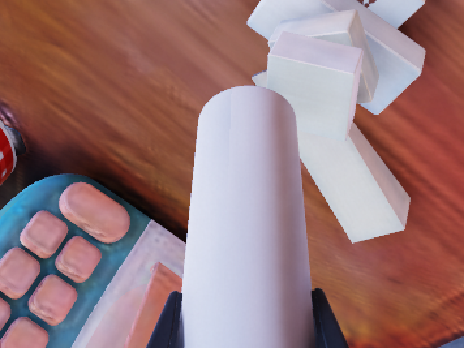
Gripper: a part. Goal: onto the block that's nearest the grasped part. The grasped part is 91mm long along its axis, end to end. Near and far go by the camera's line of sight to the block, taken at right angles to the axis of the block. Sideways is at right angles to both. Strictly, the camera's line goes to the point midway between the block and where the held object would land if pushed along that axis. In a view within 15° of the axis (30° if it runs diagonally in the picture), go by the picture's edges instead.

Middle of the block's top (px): (307, 99)
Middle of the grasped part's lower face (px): (247, 122)
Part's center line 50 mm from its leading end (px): (250, 263)
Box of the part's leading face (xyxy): [198, 84, 296, 158]
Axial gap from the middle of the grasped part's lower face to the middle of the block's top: 1.95 cm
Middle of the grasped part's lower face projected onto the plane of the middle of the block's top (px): (267, 84)
